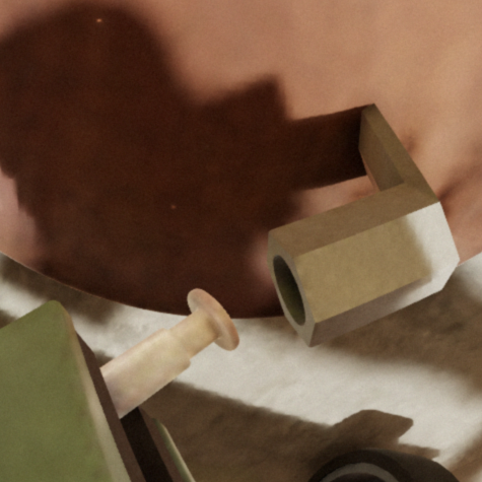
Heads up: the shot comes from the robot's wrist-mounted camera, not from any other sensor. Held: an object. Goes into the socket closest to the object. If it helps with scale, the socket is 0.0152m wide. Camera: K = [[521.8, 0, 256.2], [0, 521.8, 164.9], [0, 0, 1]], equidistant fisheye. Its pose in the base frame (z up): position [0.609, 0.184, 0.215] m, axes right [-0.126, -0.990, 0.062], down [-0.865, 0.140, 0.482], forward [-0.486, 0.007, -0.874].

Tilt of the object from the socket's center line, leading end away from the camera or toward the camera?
Away

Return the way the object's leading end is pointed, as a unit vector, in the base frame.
[0.03, -0.77, -0.63]

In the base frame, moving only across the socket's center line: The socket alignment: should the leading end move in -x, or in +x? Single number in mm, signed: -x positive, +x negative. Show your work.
Move down in the image ≈ -0.1 mm, along [-0.71, -0.21, 0.67]
Move away from the camera ≈ 2.2 mm, along [-0.71, 0.22, -0.68]
x: -0.1 × -0.71 + 2.2 × -0.71 = -1.5 mm
Answer: 1.5

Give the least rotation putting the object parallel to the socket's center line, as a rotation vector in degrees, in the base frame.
[-21, 1, -2]

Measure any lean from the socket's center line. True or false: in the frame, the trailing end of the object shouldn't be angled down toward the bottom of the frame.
True

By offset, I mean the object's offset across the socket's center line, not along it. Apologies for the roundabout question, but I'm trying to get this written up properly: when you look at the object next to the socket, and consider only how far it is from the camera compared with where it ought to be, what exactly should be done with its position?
Move it farther from the camera

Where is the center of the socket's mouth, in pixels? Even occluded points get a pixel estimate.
(288, 290)

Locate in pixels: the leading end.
(217, 316)

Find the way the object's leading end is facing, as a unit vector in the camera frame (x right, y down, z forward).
[0.72, -0.44, 0.53]

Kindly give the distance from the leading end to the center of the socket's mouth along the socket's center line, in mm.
15.0 mm

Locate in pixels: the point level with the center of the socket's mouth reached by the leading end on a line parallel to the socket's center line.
(291, 290)
